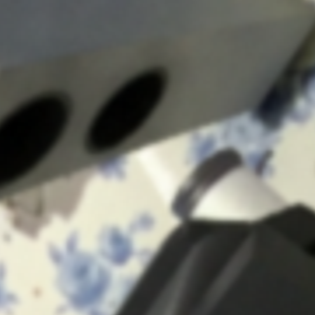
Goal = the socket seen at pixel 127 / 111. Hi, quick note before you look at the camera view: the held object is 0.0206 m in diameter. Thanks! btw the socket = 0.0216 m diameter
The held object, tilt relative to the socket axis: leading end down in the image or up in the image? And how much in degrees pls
0 degrees
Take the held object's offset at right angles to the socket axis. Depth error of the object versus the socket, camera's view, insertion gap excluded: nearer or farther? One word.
farther
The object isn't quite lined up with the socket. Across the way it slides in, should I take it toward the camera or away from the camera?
toward
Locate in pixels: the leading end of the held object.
(201, 180)
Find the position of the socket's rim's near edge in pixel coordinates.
(112, 97)
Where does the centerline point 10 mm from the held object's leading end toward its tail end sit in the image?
(232, 209)
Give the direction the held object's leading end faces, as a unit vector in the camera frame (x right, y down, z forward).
[-0.72, -0.67, 0.20]
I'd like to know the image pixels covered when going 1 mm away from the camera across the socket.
1.8
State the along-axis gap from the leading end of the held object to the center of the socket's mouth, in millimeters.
20 mm
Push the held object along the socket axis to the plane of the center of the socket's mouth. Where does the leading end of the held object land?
(142, 124)
